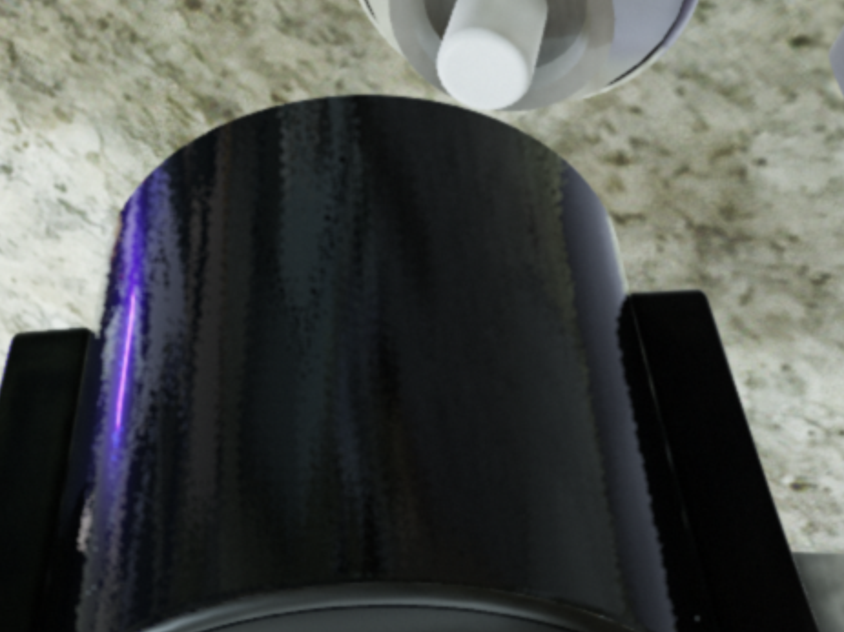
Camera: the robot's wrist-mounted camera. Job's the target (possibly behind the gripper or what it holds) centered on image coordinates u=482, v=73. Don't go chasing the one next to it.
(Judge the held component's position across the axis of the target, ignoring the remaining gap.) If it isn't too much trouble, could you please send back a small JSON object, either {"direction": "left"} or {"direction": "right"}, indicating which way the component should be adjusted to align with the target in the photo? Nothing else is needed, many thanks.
{"direction": "right"}
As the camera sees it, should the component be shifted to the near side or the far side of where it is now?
the near side
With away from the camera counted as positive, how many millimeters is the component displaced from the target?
3.7 mm
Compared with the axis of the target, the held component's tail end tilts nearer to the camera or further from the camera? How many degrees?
1° further
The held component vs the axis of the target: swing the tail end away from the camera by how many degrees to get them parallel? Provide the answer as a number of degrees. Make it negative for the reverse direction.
-1
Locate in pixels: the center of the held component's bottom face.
[361, 293]
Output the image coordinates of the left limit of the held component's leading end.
[103, 259]
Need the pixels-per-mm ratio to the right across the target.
8.2
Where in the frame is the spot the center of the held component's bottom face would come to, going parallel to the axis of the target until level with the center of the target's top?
[434, 84]
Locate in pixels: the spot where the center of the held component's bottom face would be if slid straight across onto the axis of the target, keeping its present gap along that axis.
[419, 284]
